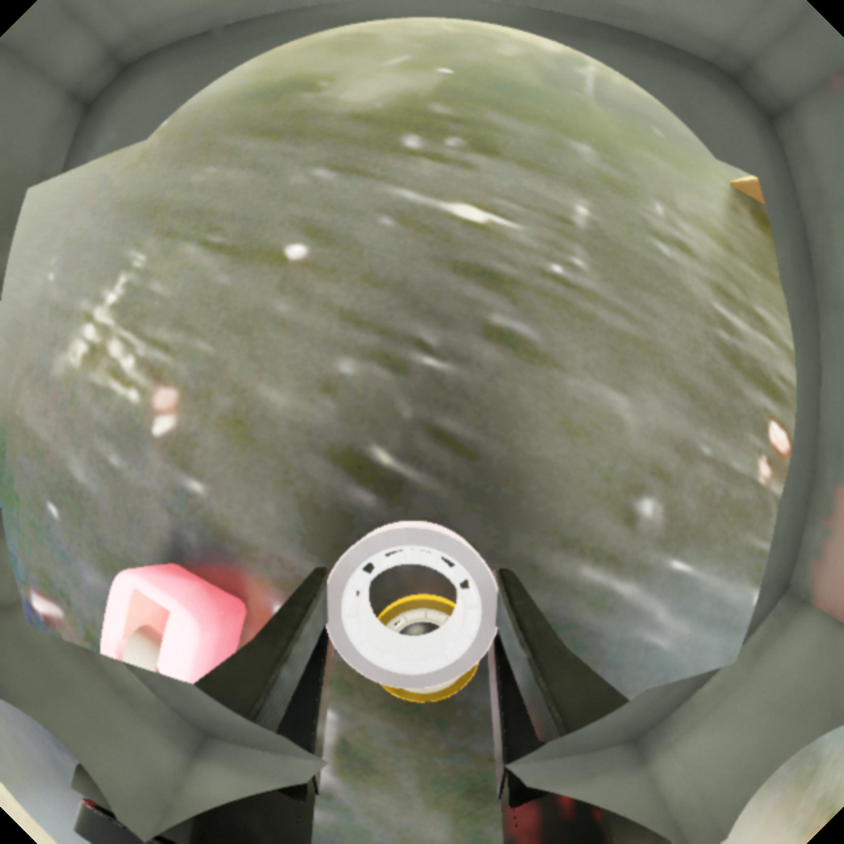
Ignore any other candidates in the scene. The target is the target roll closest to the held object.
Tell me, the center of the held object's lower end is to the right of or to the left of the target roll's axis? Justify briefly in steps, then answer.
Leading end at [412, 595], target roll at [423, 652]
Gap along the axis ≈ 33.3 mm
Pushed straight on, it lands at [415, 584]
Its miss has a component of 8.6 px to the left
Scale that way ≈ 2.72 px/mm
Offset = 8.6 / 2.72 = 3.2 mm
Answer: Left
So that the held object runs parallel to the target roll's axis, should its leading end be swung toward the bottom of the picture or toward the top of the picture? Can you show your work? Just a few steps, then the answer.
Leading end at [412, 595]
10 mm back along its center line: [411, 605]
If it were straight, that would be at [411, 599]
The difference has a component of 5.2 px toward the bottom of the picture
At about 3.67 px/mm, that's 5.2 / 3.67 = 1.4 mm
Its rear end leans asin(1.4 / 10) = 8° that way, so its leading end points toward the top of the picture
Answer: Down
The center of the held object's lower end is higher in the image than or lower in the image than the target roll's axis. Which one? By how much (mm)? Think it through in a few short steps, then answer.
Leading end at [412, 595], target roll at [423, 652]
Gap along the axis ≈ 33.3 mm
Pushed straight on, it lands at [415, 584]
Its miss has a component of 67.4 px toward the top of the picture
Scale that way ≈ 2.57 px/mm
Offset = 67.4 / 2.57 = 26.2 mm
Answer: 26.2 mm higher
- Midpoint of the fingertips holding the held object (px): [412, 583]
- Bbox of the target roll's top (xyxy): [366, 598, 480, 702]
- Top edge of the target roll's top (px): [423, 597]
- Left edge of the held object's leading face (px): [336, 592]
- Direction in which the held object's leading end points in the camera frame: [0.00, 0.18, 0.98]
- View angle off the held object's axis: 15°
